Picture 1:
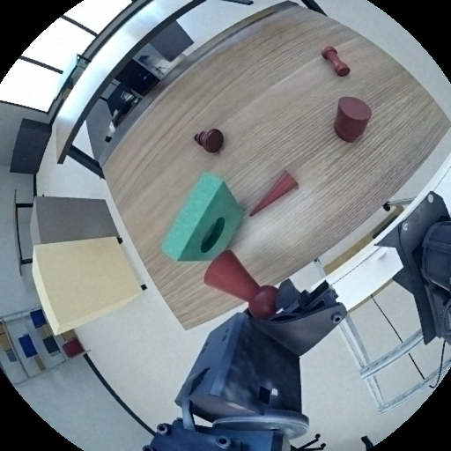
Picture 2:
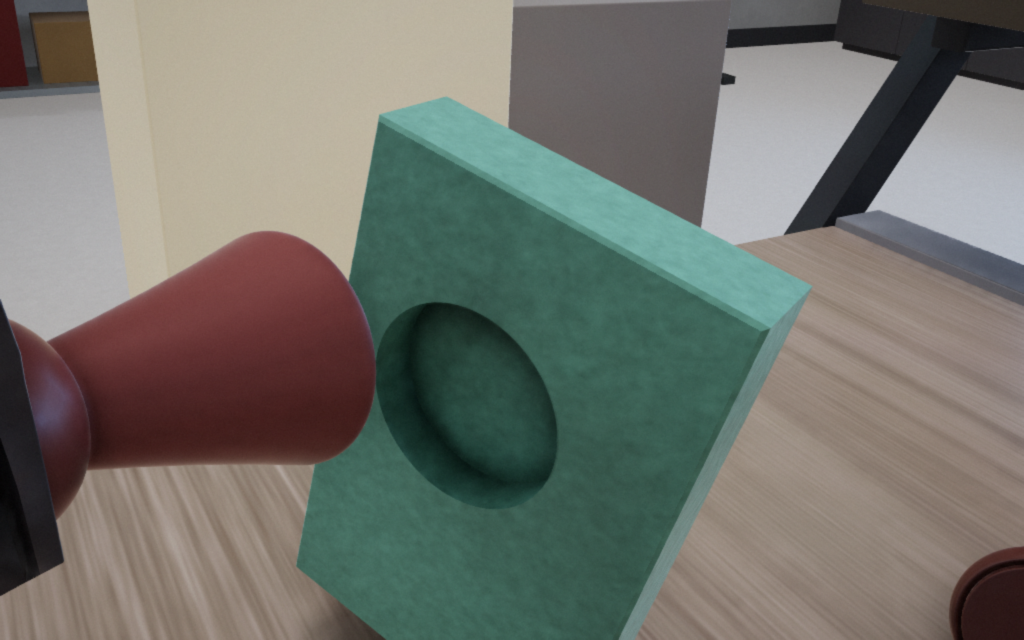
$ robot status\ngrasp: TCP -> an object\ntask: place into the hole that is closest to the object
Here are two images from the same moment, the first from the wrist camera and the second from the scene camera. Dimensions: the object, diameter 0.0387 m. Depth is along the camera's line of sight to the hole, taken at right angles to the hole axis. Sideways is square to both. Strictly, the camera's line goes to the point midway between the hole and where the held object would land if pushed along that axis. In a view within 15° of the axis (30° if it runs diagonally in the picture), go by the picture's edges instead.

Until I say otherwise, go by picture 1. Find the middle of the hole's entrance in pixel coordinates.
(213, 235)
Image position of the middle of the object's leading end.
(217, 266)
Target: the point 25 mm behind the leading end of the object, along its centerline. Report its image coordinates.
(239, 282)
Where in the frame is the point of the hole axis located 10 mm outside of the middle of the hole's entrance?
(221, 240)
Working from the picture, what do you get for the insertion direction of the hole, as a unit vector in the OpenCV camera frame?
[-0.83, -0.47, 0.30]
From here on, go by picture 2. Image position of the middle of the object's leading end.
(293, 346)
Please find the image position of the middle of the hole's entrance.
(461, 408)
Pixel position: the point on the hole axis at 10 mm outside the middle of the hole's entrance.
(426, 432)
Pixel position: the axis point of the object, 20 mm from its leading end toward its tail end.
(192, 377)
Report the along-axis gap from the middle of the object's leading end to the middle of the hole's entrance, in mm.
21
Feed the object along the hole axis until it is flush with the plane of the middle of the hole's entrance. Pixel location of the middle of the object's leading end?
(379, 303)
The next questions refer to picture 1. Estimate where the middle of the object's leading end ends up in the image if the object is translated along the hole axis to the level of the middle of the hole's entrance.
(198, 254)
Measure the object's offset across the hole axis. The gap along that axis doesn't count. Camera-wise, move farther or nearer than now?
Farther
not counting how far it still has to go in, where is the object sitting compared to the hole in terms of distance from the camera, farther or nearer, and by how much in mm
nearer, 7 mm
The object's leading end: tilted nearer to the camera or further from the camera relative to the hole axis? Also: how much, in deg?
7° further
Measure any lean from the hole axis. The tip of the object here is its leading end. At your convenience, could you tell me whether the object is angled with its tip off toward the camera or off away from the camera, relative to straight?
Away
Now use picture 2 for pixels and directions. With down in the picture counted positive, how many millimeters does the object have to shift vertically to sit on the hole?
24 mm
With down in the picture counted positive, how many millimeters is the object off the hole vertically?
-24 mm
